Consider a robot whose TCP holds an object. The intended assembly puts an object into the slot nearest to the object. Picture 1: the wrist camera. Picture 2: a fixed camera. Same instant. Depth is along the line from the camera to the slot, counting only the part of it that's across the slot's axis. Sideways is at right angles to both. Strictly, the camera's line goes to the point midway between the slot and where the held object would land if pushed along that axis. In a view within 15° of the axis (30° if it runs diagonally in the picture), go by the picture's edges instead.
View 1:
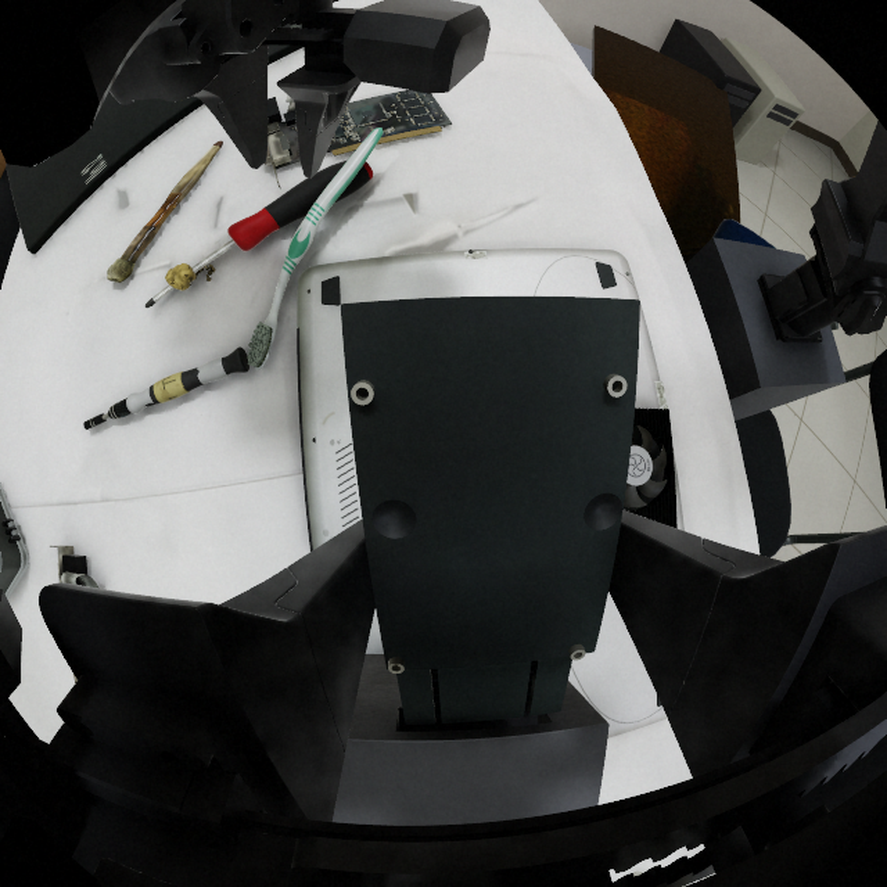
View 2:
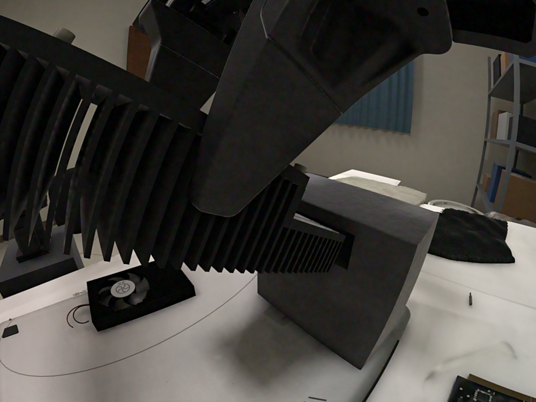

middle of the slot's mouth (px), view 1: (472, 717)
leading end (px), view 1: (481, 699)
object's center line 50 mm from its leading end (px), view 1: (483, 603)
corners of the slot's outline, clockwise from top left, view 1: (398, 707), (538, 700), (552, 722), (395, 731)
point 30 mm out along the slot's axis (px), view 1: (473, 646)
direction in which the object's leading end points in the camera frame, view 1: [0.04, 0.94, 0.33]
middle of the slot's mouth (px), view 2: (309, 233)
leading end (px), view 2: (295, 232)
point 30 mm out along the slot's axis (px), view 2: (269, 251)
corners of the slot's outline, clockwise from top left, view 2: (276, 201), (354, 235), (347, 270), (275, 231)
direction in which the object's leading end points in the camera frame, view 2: [0.62, 0.24, 0.74]
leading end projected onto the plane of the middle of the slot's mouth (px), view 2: (305, 228)
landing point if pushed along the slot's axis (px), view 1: (481, 719)
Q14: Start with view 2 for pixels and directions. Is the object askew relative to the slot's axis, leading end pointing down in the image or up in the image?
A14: down
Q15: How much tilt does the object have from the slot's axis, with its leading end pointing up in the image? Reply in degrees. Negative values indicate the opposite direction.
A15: -19
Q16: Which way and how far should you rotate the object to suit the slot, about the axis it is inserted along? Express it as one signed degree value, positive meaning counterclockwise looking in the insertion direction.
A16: +2°
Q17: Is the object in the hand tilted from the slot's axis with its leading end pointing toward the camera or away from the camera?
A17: away
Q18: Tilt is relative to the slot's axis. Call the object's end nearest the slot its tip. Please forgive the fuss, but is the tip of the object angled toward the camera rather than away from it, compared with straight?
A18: No
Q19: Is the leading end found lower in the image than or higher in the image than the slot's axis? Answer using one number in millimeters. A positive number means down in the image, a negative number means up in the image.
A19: -4
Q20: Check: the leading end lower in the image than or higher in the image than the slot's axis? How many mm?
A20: higher, 4 mm
